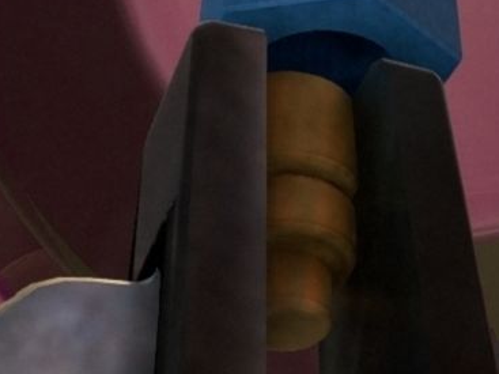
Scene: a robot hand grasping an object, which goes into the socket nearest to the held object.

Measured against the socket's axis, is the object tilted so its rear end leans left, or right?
Right
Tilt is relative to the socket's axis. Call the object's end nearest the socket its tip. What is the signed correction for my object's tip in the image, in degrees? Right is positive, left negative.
2°
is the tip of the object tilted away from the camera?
yes
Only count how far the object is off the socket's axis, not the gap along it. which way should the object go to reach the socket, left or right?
right
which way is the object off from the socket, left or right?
left
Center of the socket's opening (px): [323, 78]
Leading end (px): [285, 119]
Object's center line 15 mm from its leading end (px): [284, 240]
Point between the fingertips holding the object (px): [289, 107]
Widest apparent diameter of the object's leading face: 146 px
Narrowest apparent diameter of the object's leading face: 98 px
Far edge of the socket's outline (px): [321, 121]
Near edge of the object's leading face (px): [285, 67]
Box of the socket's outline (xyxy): [248, 30, 399, 120]
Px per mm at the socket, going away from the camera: 5.4
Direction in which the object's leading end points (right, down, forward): [-0.01, -0.68, 0.73]
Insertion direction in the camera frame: [0.02, -0.78, 0.63]
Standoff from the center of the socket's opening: 5.5 mm
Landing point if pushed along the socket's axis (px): [287, 77]
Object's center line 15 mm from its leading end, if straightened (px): [280, 252]
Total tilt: 8°
